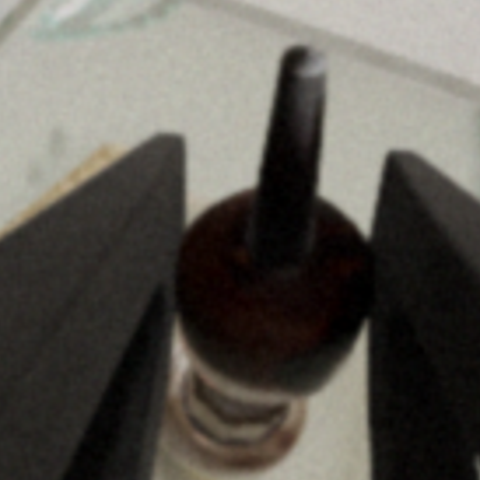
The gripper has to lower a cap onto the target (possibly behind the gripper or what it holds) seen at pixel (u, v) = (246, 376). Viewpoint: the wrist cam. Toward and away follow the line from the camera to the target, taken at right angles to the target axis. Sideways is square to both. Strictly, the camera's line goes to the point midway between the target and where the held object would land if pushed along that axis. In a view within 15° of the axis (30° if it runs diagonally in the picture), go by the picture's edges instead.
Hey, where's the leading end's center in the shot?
x=267, y=327
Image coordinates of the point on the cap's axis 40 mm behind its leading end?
x=301, y=82
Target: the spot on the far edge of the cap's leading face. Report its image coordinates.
x=299, y=259
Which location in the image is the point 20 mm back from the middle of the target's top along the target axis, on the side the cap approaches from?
x=268, y=329
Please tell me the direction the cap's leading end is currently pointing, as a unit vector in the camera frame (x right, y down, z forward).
[-0.06, 0.72, 0.69]
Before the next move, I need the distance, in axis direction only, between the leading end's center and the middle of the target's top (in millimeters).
20.9 mm
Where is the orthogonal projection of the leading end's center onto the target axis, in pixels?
x=270, y=327
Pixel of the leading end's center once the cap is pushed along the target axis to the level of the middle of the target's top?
x=243, y=376
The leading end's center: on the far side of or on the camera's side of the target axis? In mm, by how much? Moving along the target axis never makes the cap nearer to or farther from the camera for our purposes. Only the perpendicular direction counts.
camera's side, 0.2 mm
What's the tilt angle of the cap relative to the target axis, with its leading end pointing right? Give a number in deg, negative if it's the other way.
7
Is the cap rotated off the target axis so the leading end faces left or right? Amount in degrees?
right, 7°
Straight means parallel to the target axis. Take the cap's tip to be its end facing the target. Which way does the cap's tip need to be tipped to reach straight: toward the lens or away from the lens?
Away from the lens, by 2°.
